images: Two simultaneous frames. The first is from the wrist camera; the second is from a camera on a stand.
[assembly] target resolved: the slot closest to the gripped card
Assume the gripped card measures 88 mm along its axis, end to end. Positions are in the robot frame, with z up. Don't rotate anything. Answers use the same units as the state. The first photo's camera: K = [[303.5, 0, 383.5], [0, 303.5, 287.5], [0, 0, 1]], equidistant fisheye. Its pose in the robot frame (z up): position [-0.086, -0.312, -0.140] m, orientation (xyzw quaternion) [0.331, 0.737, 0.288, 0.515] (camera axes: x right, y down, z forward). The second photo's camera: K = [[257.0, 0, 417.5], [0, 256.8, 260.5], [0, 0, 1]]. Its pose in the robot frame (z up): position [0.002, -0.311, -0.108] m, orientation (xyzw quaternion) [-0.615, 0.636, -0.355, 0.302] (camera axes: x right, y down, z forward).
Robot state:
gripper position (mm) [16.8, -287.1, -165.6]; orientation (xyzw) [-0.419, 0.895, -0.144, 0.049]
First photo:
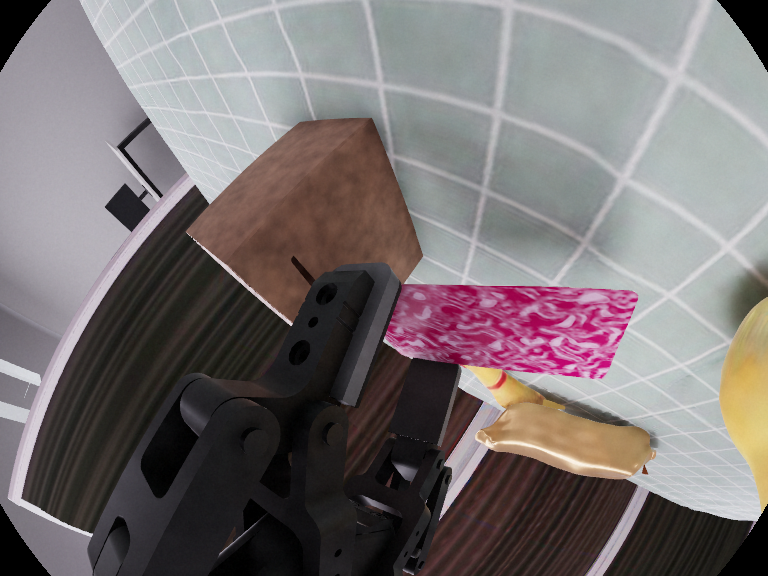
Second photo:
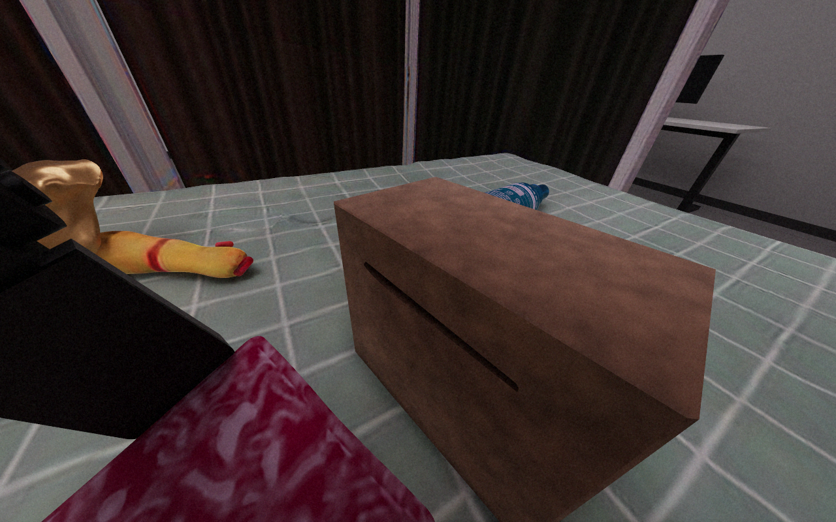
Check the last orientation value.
[-0.419, 0.895, -0.144, 0.049]
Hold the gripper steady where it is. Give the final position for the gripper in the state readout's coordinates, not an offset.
[16.8, -287.1, -165.6]
